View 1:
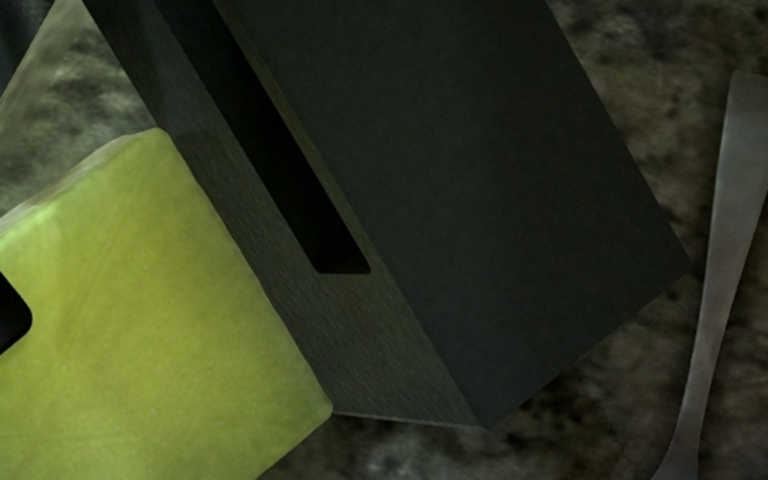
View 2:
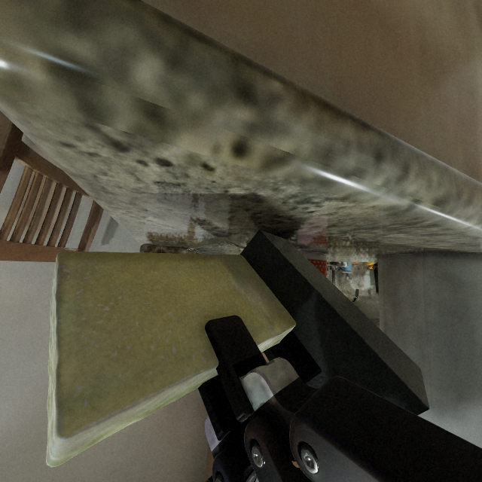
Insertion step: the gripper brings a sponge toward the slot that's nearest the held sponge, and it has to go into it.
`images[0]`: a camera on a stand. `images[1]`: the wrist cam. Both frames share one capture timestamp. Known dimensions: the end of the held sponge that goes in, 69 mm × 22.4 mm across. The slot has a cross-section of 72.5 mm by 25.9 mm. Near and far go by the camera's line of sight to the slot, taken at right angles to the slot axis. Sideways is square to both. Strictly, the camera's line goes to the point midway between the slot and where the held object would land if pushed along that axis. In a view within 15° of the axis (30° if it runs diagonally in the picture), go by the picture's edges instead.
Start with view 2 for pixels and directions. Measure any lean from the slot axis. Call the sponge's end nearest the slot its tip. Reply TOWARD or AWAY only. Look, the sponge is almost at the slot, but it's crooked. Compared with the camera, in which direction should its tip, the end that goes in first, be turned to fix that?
AWAY
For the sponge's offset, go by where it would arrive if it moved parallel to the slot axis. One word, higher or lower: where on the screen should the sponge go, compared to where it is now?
lower
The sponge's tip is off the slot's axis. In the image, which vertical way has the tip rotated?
Up
